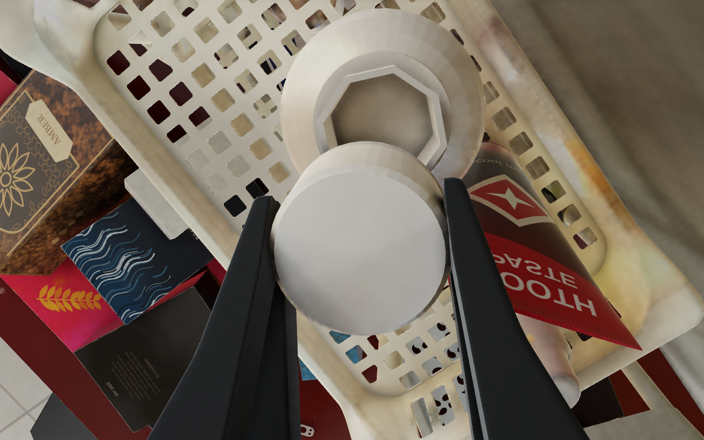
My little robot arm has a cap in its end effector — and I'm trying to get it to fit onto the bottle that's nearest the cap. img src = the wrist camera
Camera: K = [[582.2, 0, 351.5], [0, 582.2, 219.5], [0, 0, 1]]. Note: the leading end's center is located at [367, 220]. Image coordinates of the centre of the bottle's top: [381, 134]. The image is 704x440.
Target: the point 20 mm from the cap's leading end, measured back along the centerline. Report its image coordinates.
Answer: [359, 252]

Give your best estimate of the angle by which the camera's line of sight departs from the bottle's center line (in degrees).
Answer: 7.2°

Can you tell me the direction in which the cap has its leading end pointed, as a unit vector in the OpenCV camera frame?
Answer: [0.09, -0.29, 0.95]

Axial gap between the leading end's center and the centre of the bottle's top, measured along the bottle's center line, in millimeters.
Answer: Unclear from nearly end-on: roughly 0 to 11 mm. A side view would help.

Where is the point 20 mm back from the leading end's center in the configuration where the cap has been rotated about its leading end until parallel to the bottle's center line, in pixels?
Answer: [364, 249]

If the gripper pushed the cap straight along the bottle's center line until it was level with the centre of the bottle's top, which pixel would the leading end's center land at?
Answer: [367, 214]

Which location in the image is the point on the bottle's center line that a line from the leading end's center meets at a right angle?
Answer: [381, 137]

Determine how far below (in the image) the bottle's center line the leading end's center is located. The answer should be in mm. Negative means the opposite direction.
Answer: 18.0

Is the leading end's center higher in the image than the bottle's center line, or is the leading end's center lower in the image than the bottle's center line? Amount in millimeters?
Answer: lower, 18.0 mm

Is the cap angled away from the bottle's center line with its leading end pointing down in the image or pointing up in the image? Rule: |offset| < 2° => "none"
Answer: none

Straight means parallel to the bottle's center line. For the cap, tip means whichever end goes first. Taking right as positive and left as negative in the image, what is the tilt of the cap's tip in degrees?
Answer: 2.2°

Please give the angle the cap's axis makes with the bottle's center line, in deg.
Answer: 2.7°
